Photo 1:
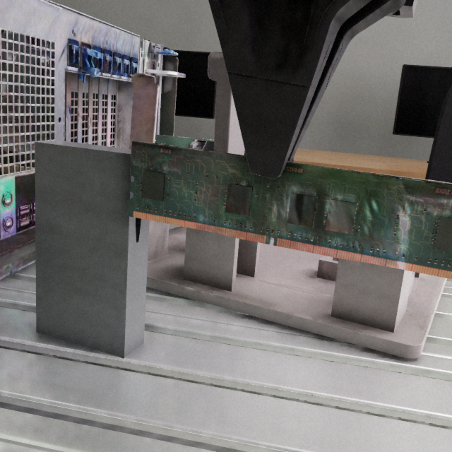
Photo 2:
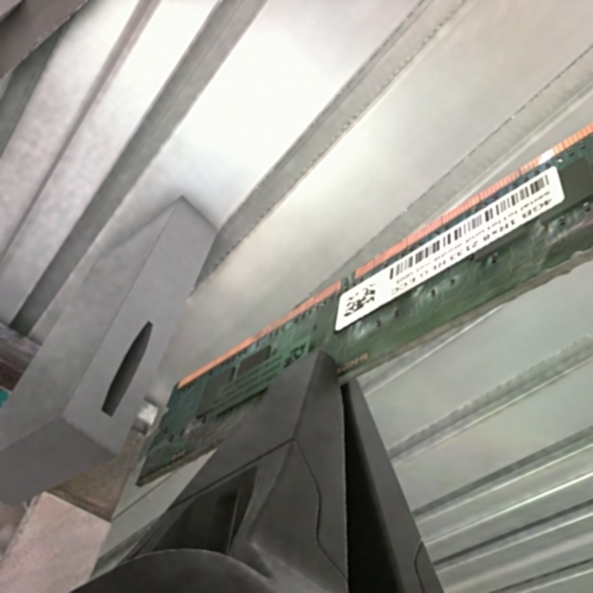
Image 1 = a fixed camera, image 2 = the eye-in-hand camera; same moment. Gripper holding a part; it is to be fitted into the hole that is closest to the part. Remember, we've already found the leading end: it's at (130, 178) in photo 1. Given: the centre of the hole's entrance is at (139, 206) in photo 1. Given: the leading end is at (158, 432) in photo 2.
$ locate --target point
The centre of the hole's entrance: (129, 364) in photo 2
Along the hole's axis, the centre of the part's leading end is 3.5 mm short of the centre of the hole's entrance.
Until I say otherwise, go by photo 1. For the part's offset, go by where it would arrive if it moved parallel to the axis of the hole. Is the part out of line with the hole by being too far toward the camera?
Yes

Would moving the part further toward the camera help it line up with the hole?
No

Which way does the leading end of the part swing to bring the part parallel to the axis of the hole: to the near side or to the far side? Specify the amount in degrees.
2° to the far side

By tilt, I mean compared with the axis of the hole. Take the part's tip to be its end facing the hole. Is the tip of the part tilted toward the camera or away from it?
toward

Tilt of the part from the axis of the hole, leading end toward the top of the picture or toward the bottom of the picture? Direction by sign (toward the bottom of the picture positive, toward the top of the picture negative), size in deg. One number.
-1

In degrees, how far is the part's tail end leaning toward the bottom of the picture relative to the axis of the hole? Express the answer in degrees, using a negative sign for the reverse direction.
1
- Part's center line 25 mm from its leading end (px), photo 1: (186, 188)
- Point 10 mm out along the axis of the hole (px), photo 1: (159, 210)
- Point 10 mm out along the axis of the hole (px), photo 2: (153, 350)
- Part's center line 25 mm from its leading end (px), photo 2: (224, 394)
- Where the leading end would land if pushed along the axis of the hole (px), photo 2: (149, 437)
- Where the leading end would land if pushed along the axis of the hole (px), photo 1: (123, 177)
